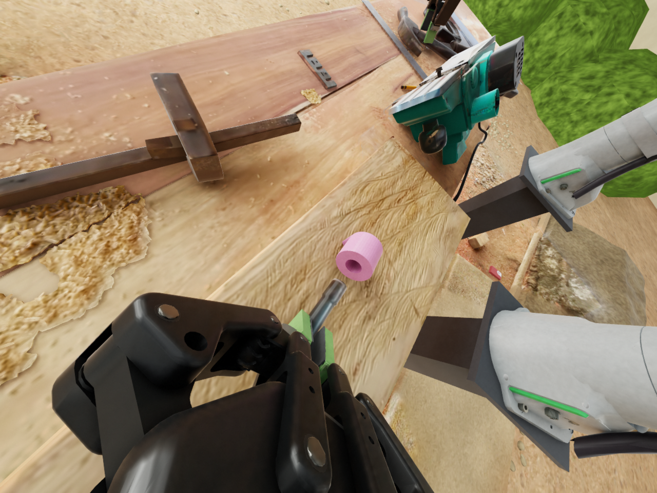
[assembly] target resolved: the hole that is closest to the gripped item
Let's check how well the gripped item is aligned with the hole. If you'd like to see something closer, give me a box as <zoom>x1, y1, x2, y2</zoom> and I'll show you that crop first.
<zoom>280, 220, 390, 330</zoom>
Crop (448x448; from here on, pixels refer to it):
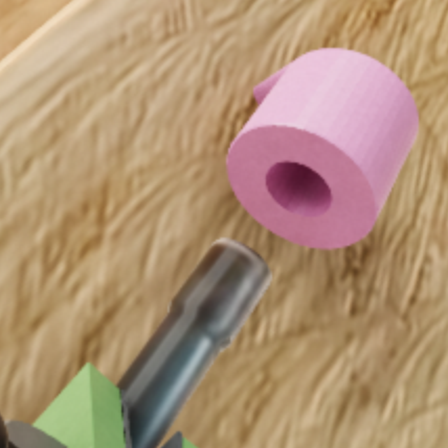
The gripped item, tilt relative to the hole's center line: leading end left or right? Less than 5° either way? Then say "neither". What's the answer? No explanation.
neither
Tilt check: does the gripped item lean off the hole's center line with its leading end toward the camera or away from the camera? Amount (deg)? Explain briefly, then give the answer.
If it were straight, the gripped item would be seen about 54° from end-on
It's seen about 64° from end-on
Its back end leans 64 - 54 = 10° away from the camera, so its leading end points toward the camera
So: Toward, 10°
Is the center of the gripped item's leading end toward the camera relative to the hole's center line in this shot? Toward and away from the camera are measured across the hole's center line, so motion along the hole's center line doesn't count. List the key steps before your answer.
Leading end at (243, 260), hole at (298, 189)
Gap along the axis ≈ 17.7 mm
Pushed straight in, it lands at (277, 206)
Its miss has a component of 25.1 px away from the camera
Scale that way ≈ 2.99 px/mm
Offset = 25.1 / 2.99 = 8.4 mm
So: No
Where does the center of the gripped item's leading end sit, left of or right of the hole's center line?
Left
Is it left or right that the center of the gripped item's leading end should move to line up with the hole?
Right
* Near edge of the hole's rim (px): (311, 168)
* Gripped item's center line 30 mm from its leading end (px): (161, 378)
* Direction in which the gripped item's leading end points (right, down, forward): [0.54, -0.64, 0.54]
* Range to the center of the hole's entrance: 17.6 cm
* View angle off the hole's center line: 48°
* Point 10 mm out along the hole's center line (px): (279, 219)
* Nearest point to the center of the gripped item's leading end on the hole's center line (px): (264, 245)
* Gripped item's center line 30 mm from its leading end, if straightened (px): (172, 373)
